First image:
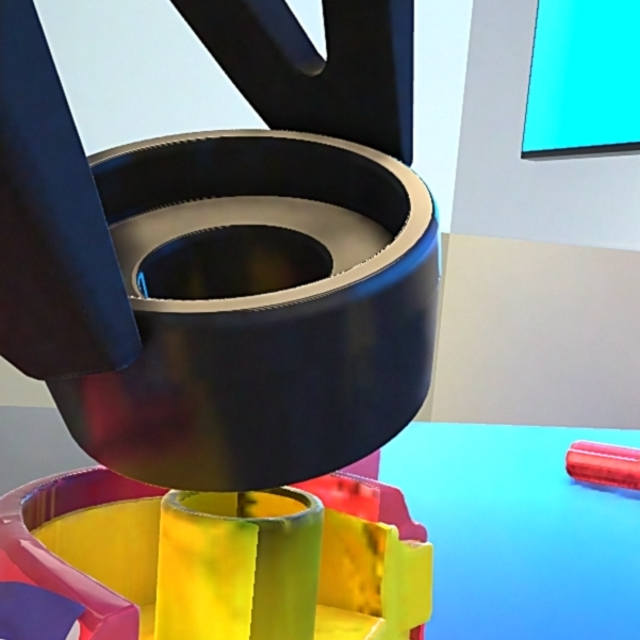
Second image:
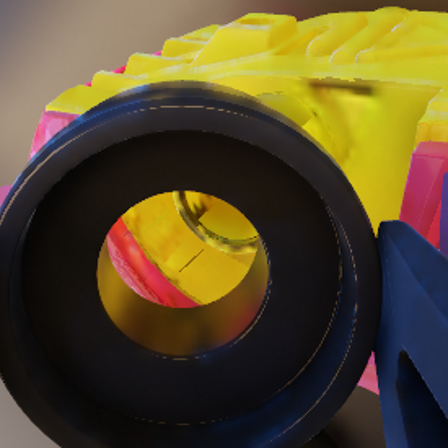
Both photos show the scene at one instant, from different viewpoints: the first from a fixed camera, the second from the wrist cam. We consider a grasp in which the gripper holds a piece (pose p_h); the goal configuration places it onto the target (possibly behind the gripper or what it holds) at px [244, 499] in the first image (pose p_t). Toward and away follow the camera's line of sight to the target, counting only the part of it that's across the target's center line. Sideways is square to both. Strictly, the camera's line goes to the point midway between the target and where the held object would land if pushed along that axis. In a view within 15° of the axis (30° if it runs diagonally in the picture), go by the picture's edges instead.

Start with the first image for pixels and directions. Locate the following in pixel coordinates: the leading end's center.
[254, 377]
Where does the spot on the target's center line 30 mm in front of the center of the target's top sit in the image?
[260, 264]
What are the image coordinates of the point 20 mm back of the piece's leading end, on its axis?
[229, 231]
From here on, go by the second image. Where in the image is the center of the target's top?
[226, 195]
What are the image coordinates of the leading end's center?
[182, 234]
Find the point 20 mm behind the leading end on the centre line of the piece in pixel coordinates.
[182, 290]
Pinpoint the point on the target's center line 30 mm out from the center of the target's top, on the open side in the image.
[129, 283]
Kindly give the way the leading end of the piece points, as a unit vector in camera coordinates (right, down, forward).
[-0.03, -0.13, 0.99]
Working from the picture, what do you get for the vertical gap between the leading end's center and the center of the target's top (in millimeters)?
16 mm
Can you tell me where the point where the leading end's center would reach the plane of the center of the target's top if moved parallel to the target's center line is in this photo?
[229, 192]
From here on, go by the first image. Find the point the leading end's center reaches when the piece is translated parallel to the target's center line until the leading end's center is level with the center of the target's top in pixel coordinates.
[246, 501]
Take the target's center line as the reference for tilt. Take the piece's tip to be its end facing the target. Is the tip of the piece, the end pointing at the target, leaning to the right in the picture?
Yes
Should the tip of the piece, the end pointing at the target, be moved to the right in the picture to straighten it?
No
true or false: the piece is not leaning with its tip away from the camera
false
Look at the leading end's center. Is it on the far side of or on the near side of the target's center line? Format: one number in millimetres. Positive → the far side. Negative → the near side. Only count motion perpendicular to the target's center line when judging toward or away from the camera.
-1
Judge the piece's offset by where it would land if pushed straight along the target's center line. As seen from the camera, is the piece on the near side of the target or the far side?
near
